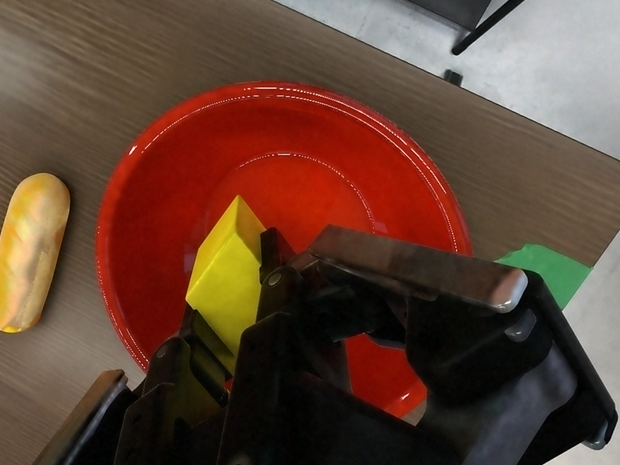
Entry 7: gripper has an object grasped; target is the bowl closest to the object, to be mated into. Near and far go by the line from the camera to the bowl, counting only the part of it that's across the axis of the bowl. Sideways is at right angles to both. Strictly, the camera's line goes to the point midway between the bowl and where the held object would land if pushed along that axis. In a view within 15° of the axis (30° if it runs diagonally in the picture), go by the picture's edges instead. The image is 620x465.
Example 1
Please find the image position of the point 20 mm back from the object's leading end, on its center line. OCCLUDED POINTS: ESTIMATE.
(246, 284)

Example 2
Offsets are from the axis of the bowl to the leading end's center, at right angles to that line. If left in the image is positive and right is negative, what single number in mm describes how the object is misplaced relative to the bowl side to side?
+10.6 mm

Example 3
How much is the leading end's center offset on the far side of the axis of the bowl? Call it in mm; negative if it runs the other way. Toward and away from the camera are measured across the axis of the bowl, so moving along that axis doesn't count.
-6.2

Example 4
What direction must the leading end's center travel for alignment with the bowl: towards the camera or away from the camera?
Away

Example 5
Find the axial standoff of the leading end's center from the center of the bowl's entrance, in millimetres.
6.8

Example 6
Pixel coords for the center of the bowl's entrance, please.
(267, 277)

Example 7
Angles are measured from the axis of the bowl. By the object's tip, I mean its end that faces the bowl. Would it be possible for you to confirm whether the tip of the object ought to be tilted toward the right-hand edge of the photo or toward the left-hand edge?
It ought to be tilted toward the right-hand edge.

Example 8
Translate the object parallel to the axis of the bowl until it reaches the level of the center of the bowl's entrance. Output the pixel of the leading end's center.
(251, 252)

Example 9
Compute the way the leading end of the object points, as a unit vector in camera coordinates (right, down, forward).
[-0.01, -0.24, 0.97]

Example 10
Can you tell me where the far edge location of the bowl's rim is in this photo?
(196, 407)

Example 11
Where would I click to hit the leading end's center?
(247, 258)
